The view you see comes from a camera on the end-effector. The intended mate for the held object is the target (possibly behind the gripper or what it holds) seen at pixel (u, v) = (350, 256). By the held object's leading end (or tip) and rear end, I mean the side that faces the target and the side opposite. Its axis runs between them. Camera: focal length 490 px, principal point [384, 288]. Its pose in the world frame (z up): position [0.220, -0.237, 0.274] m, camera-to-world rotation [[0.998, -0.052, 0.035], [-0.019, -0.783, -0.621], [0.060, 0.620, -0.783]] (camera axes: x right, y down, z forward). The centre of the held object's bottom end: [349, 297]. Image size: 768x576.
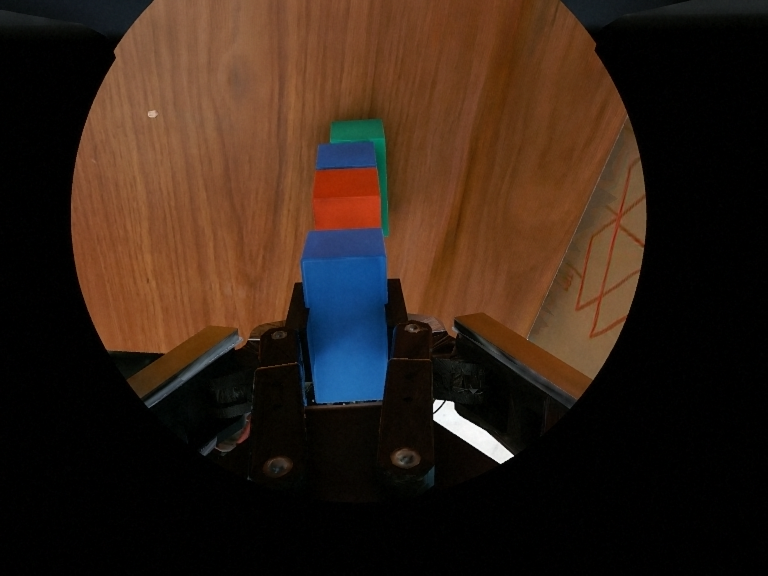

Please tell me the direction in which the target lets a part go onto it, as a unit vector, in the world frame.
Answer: [0.00, 0.00, -1.00]

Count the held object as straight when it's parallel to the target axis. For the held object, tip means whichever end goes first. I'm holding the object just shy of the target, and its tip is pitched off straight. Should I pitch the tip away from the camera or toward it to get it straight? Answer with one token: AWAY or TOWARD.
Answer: TOWARD

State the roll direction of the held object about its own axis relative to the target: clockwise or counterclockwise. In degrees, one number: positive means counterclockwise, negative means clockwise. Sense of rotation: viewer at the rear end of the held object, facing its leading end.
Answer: 0

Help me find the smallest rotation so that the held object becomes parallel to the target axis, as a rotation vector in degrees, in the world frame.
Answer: [12, 0, 0]

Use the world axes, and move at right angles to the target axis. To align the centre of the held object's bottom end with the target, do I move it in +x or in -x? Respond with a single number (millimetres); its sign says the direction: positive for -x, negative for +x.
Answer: -0.7
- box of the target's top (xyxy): [310, 195, 383, 308]
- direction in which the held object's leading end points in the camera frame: [-0.06, -0.44, 0.90]
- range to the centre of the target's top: 22.5 cm
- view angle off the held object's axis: 27°
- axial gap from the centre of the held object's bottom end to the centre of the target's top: 29.9 mm
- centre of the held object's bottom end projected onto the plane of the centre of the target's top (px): [349, 256]
